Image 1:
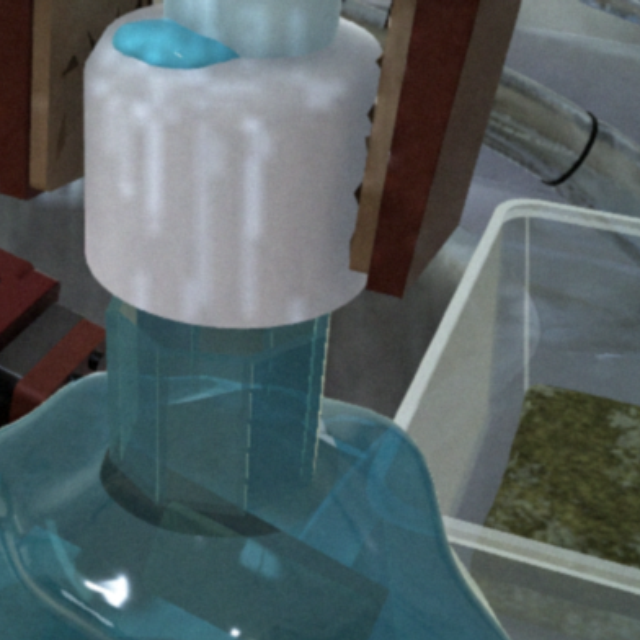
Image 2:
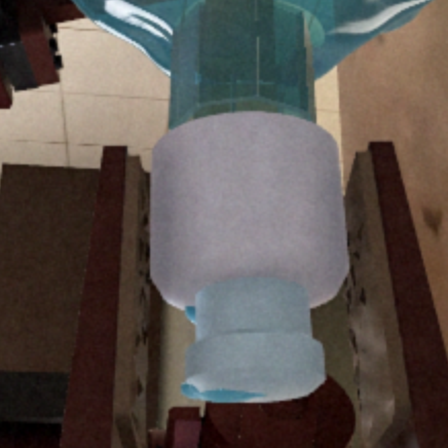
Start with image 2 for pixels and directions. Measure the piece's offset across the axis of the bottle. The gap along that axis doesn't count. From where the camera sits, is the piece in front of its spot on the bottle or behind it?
in front
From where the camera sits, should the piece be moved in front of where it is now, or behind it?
behind
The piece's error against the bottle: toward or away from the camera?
Toward
